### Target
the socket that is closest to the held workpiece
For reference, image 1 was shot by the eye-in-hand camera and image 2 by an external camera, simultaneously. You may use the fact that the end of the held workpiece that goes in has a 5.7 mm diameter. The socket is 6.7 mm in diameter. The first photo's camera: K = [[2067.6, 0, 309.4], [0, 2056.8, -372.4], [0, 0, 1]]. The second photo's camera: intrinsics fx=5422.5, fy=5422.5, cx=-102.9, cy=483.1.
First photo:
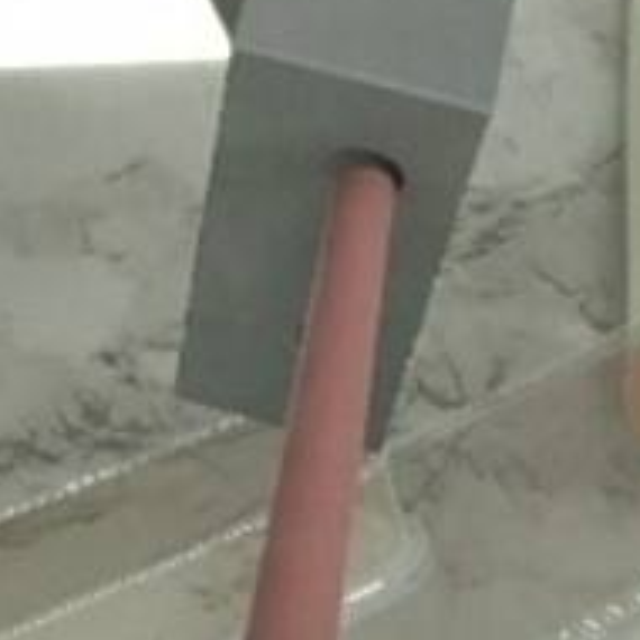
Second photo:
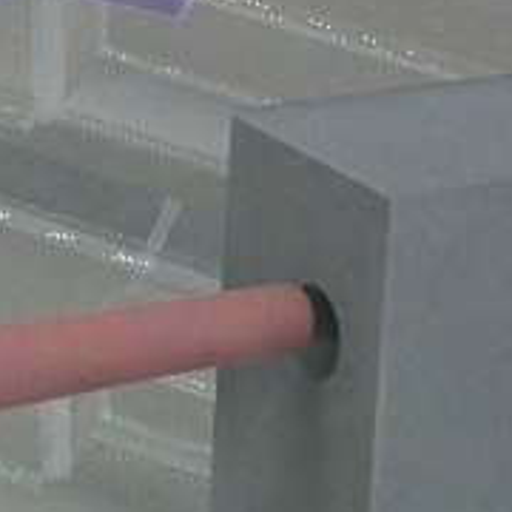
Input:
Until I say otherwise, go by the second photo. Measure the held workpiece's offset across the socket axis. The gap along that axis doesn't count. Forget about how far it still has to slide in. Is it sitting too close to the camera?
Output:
Yes

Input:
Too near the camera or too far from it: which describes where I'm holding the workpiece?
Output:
Too near the camera.

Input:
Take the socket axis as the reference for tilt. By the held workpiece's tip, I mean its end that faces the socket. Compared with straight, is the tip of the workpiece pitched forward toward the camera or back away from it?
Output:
The tip is pitched back away from the camera.

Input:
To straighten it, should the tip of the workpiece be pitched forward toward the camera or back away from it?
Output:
The tip should be pitched forward toward the camera.

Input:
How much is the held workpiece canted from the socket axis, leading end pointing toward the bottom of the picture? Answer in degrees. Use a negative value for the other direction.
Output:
-0.9
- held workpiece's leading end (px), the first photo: (365, 176)
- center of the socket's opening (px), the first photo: (364, 172)
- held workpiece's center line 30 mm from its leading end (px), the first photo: (305, 545)
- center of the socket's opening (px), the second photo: (313, 332)
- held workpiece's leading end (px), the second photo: (300, 314)
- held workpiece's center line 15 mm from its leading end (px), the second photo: (118, 346)
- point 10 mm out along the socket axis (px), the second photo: (189, 351)
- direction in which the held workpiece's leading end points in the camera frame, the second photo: [0.85, -0.16, 0.50]
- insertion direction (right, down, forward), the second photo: [0.88, -0.14, 0.45]
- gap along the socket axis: 1.3 mm
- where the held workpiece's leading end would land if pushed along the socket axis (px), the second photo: (316, 312)
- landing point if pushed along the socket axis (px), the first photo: (369, 162)
